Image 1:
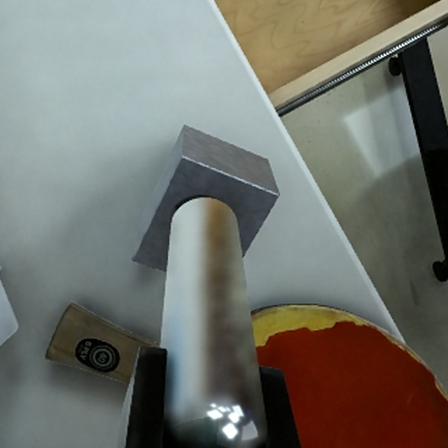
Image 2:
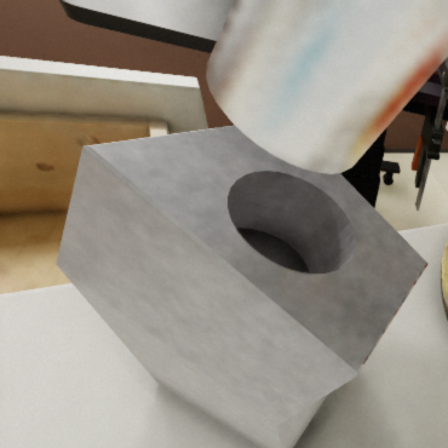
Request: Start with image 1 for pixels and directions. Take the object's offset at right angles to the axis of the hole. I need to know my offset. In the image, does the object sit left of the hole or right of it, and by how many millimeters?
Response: Right of it, 1.6 mm
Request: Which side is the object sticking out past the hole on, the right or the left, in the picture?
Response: right
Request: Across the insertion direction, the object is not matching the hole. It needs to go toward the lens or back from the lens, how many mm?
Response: Back from the lens, 11.8 mm.
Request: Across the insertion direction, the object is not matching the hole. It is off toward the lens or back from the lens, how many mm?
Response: Toward the lens, 11.8 mm.
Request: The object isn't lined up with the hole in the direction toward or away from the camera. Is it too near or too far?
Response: Too near
